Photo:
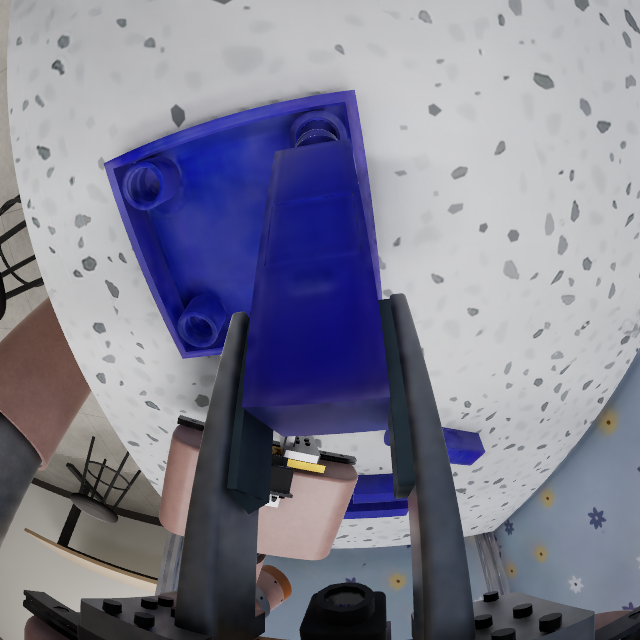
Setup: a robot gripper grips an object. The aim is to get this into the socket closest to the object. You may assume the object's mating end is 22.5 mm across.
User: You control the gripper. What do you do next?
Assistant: Swing the object's back end 25° toward the top of the picture, pivoting on its leading end. Move the object 3.6 mm toward the top of the picture. Then slide it straight in.
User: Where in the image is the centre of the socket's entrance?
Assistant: x=317, y=138
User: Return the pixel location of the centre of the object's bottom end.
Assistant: x=317, y=147
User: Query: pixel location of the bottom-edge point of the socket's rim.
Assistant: x=317, y=159
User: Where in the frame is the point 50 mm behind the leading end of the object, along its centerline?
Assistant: x=319, y=210
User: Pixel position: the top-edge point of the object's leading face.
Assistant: x=317, y=128
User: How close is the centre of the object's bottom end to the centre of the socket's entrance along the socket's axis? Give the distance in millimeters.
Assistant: Unclear when looking along the axis: about 18 to 38 mm. A look from the side would settle it.
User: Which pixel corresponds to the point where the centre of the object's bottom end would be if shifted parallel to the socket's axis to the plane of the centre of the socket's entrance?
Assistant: x=318, y=144
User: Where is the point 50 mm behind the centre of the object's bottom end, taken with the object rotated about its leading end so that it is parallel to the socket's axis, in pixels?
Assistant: x=314, y=154
